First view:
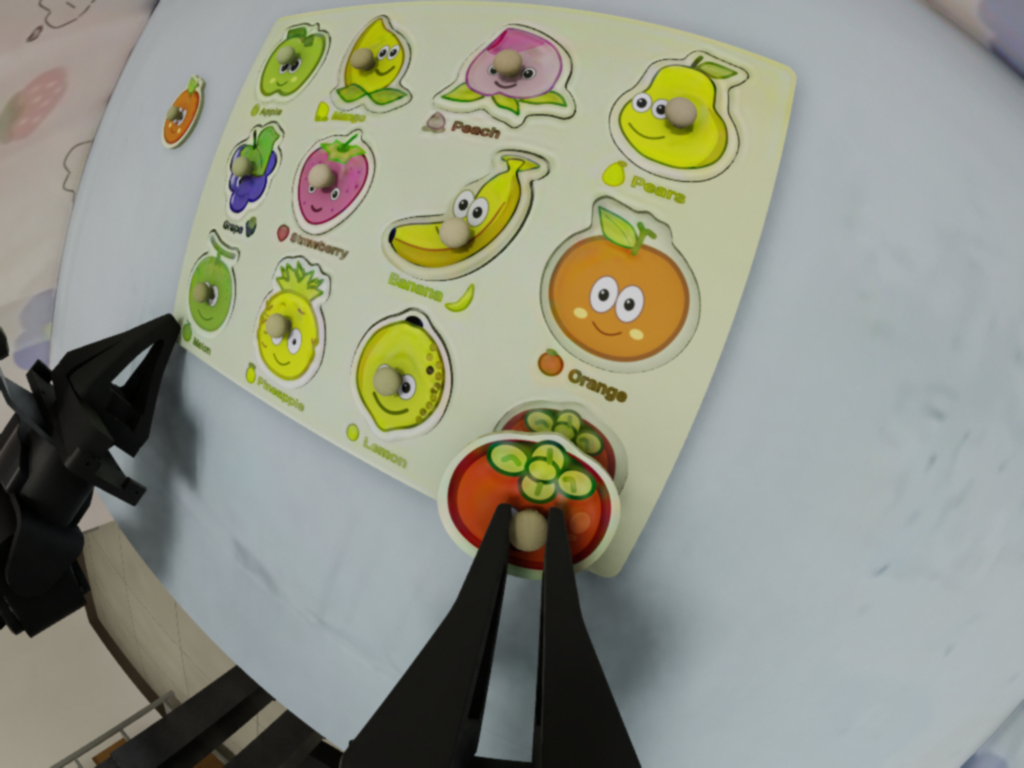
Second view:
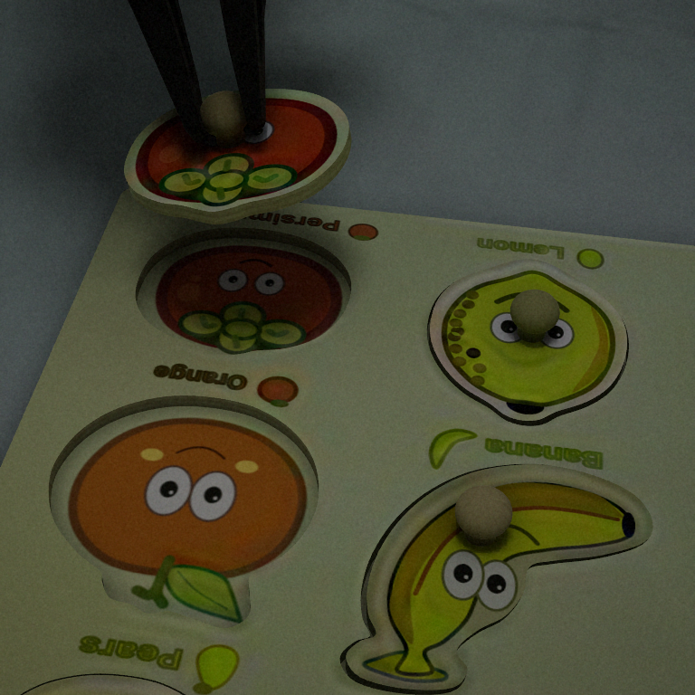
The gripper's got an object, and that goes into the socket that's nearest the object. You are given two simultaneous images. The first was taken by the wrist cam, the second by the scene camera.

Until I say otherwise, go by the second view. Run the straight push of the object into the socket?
No. Tilt the object's back end 11° to the right, pivoting on its leading end. Move the object 2.1 mm toward the viewer. Then push it straight in.

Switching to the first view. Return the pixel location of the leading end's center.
(528, 505)

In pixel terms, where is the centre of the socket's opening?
(555, 464)

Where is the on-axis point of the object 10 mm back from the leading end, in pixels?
(526, 519)

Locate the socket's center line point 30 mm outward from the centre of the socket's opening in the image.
(537, 489)

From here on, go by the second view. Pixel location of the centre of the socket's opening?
(243, 286)

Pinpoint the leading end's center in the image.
(239, 158)

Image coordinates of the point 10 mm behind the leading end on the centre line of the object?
(230, 123)

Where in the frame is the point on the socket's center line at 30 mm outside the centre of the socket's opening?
(239, 193)

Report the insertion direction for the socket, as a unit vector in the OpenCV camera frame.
[-0.02, 0.71, 0.70]

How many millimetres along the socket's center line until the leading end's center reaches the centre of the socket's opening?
38.7 mm

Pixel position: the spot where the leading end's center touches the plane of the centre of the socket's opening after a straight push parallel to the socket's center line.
(245, 281)

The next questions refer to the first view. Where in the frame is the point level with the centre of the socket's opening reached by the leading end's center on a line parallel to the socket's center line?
(553, 469)
